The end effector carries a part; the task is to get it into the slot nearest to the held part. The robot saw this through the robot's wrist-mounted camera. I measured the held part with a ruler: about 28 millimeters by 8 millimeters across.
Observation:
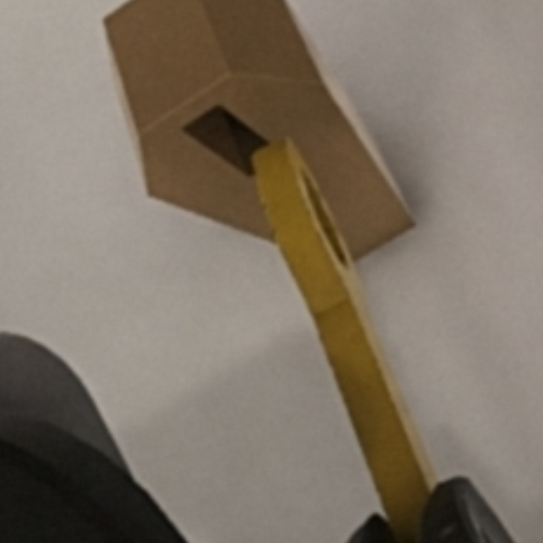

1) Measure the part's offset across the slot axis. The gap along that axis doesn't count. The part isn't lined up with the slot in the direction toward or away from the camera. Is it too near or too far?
Too near

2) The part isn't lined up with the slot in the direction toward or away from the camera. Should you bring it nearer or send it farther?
Farther

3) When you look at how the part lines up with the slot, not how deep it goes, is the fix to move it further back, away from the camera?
Yes

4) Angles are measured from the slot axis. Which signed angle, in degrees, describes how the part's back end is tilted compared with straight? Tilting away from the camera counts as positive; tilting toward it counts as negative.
-3°

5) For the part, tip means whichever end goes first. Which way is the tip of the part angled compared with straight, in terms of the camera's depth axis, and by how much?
Away from the camera, 3°

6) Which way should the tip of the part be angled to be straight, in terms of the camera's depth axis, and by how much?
Toward the camera, 3°

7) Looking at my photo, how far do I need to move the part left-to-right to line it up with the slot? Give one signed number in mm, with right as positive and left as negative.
-7.9 mm

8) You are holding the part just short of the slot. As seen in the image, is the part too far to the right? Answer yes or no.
Yes

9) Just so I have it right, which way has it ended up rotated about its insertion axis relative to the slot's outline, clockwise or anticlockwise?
Clockwise

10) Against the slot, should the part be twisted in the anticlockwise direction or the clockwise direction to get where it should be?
anticlockwise
